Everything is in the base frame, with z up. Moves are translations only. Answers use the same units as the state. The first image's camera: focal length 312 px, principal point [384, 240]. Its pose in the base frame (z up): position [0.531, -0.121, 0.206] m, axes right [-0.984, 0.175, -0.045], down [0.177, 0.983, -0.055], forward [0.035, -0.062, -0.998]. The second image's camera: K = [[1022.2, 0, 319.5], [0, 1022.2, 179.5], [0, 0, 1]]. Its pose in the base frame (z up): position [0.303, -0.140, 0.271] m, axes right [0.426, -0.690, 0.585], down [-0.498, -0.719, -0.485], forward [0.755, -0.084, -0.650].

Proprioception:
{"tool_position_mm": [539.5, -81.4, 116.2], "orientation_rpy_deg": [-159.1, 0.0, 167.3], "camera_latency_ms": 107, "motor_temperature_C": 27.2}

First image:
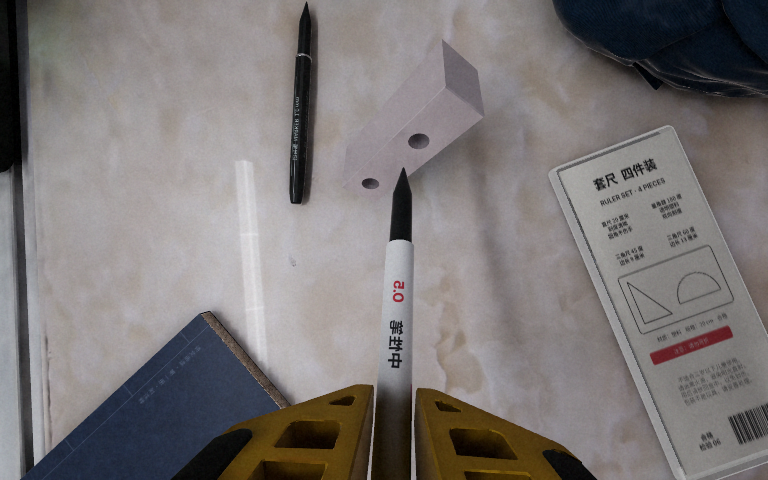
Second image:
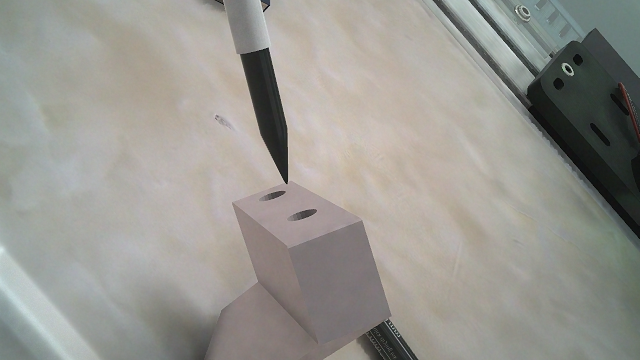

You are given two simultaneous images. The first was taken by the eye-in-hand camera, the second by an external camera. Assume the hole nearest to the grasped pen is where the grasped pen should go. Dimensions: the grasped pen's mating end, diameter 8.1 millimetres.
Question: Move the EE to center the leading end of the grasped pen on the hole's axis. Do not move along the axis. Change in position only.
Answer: [-6.6, -1.7, 6.5]
